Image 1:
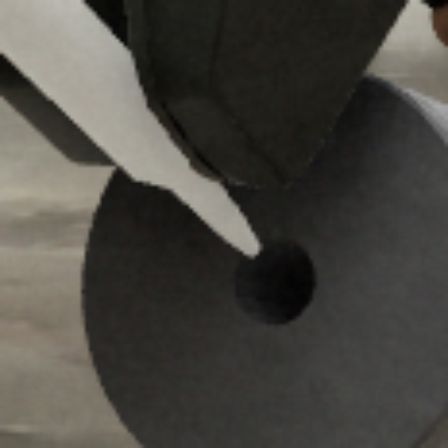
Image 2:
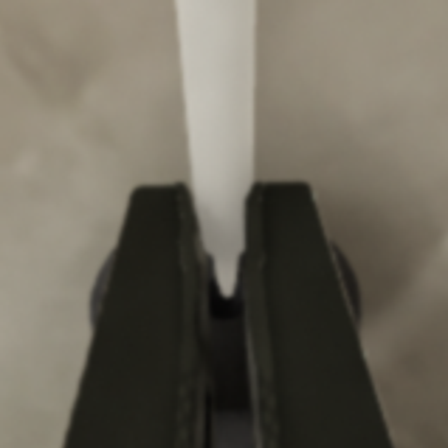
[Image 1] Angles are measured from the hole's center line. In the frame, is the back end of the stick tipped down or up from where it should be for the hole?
up
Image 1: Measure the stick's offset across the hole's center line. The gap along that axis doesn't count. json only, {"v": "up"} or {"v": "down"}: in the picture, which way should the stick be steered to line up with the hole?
{"v": "down"}
